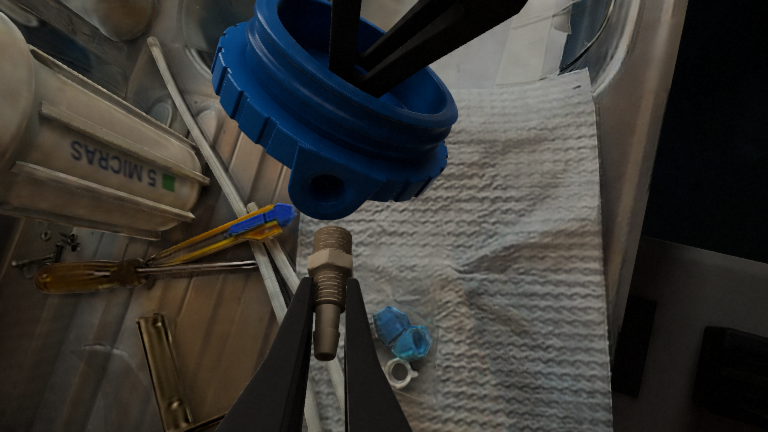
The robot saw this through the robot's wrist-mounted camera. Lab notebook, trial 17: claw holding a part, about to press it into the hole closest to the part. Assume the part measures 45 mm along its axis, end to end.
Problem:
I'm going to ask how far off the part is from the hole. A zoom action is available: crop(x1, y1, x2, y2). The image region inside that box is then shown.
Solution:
crop(240, 130, 470, 360)
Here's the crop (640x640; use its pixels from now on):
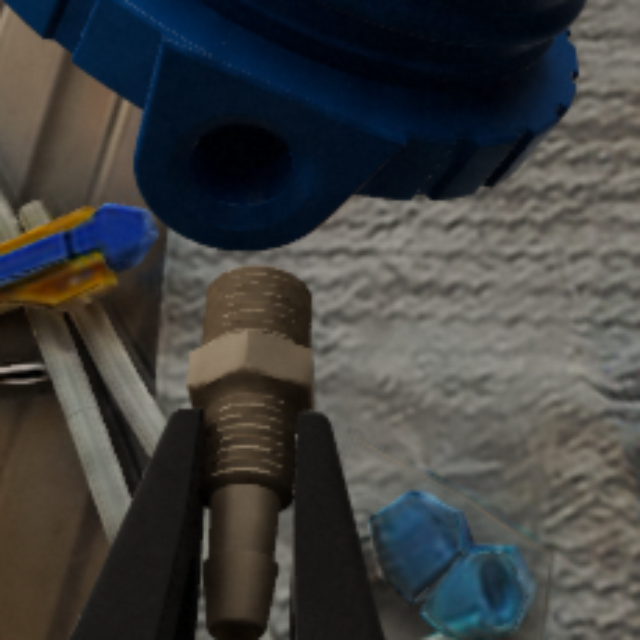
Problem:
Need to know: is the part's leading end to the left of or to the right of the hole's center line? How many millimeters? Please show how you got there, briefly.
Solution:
Leading end at (259, 295), hole at (241, 174)
Gap along the axis ≈ 14.5 mm
Pushed straight in, it lands at (263, 222)
Its miss has a component of 25.2 px right
Scale that way ≈ 7.54 px/mm
Offset = 25.2 / 7.54 = 3.3 mm
Answer: right, 3.3 mm
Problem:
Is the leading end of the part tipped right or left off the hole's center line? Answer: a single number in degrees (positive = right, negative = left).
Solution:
1
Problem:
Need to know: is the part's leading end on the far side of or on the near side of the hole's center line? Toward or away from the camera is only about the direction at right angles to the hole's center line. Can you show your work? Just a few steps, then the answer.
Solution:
Leading end at (259, 295), hole at (241, 174)
Gap along the axis ≈ 14.5 mm
Pushed straight in, it lands at (263, 222)
Its miss has a component of 45.5 px to the far side
Scale that way ≈ 5.8 px/mm
Offset = 45.5 / 5.8 = 7.8 mm
Answer: far side
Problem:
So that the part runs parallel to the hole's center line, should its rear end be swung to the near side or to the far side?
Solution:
near side
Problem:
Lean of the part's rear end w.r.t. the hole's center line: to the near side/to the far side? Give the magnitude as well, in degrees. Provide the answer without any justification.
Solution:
far side, 8°
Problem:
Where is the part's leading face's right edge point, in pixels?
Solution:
(312, 299)
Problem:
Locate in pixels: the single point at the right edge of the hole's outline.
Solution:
(306, 179)
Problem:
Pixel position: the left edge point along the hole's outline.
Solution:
(174, 170)
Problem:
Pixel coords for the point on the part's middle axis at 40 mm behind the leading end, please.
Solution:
(239, 592)
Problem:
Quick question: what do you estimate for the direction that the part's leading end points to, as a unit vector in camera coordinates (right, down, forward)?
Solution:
[-0.02, -0.75, 0.66]
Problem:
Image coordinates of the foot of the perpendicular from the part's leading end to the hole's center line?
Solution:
(235, 247)
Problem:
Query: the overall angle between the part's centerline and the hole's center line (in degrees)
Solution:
8°
